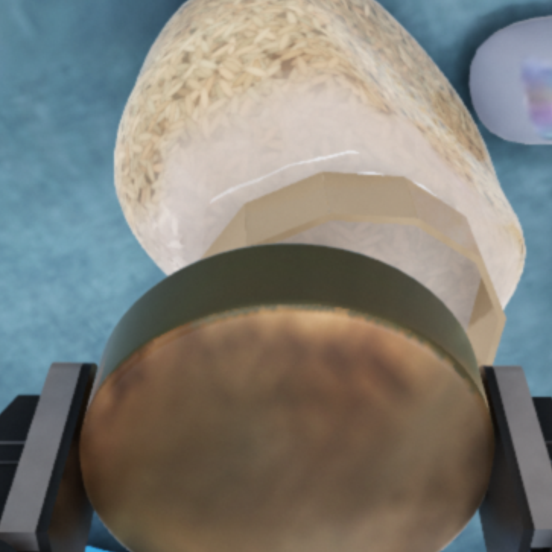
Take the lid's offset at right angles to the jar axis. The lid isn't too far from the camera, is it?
No, it isn't.
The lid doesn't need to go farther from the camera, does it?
Yes, it does.
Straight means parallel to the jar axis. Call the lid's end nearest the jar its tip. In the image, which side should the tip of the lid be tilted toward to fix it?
Left
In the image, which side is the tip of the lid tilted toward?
Right
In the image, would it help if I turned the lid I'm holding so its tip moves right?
No
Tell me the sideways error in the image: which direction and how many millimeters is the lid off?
Left, 12 mm
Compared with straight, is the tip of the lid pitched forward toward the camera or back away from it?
The tip is pitched back away from the camera.
